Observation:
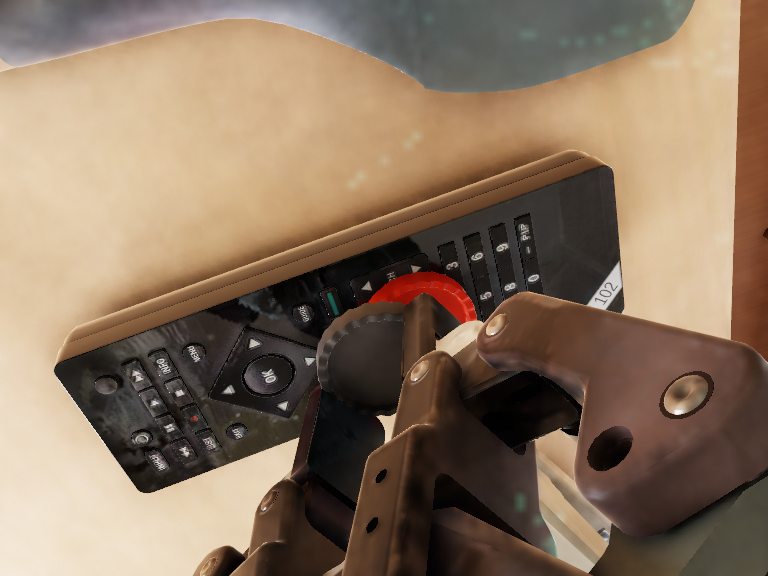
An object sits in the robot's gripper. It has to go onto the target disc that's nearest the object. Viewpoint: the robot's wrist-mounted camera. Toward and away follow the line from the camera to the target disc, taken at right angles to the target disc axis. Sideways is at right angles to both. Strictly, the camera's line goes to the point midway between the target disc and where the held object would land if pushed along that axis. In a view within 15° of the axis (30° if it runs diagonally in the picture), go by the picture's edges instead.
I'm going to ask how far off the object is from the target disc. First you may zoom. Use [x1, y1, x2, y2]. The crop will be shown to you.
[100, 166, 510, 576]
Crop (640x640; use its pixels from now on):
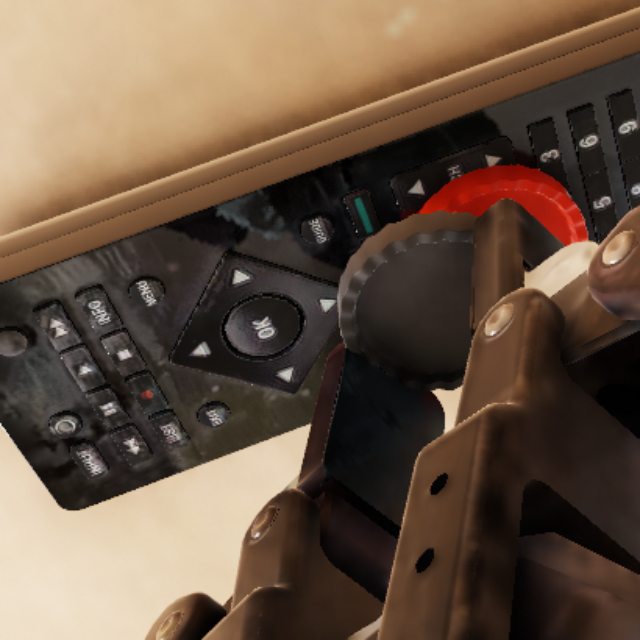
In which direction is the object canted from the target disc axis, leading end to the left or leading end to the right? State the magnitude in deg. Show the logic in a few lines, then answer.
Leading end at (437, 292)
10 mm back along its center line: (444, 330)
If it were straight, that would be at (451, 329)
The difference has a component of 7.5 px to the left
At about 6.31 px/mm, that's 7.5 / 6.31 = 1.2 mm
Its tail end leans asin(1.2 / 10) = 7° that way, so its leading end points to the right
So: 7° right
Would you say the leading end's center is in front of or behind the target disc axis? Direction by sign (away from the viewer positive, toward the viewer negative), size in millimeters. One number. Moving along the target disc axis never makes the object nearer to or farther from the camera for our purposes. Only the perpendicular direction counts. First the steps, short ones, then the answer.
Leading end at (437, 292), target disc at (501, 260)
Gap along the axis ≈ 11.4 mm
Pushed straight on, it lands at (422, 254)
Its miss has a component of 37.7 px toward the viewer
Scale that way ≈ 4.5 px/mm
Offset = 37.7 / 4.5 = 8.4 mm
So: -8.4
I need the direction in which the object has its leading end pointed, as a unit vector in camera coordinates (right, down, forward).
[-0.12, -0.53, 0.84]
